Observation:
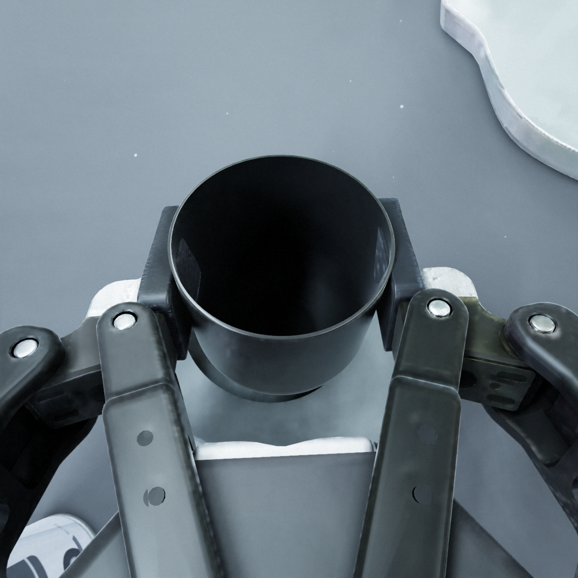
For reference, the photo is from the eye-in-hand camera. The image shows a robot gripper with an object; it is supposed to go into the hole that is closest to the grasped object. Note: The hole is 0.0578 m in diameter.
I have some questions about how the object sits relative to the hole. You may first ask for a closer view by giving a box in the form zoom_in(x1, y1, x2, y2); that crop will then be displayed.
zoom_in(60, 140, 410, 490)
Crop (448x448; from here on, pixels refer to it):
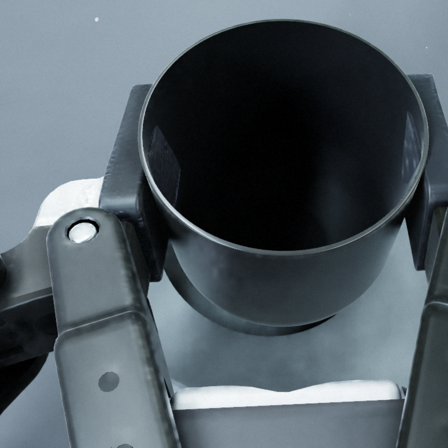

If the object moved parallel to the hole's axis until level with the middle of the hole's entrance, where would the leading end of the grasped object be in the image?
(280, 253)

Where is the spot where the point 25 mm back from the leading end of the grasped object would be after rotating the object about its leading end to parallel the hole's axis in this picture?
(299, 202)

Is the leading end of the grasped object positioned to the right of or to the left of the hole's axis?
right

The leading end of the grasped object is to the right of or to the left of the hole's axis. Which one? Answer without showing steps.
right

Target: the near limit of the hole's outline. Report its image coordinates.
(231, 329)

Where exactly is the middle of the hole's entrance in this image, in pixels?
(267, 228)

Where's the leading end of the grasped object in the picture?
(282, 246)

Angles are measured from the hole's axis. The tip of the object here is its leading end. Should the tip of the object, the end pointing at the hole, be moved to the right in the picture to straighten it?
No

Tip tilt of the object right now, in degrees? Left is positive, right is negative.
-9°

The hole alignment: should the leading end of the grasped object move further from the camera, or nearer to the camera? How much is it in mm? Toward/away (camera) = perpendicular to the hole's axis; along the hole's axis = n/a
6 mm further

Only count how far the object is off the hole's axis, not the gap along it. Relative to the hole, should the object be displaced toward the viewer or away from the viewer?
Away from the viewer

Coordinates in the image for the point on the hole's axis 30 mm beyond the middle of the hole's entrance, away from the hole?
(284, 173)

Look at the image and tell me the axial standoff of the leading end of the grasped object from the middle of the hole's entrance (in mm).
4

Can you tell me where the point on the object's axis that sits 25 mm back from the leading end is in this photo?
(283, 199)

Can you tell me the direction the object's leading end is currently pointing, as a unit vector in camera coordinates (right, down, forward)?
[-0.02, 0.50, 0.86]
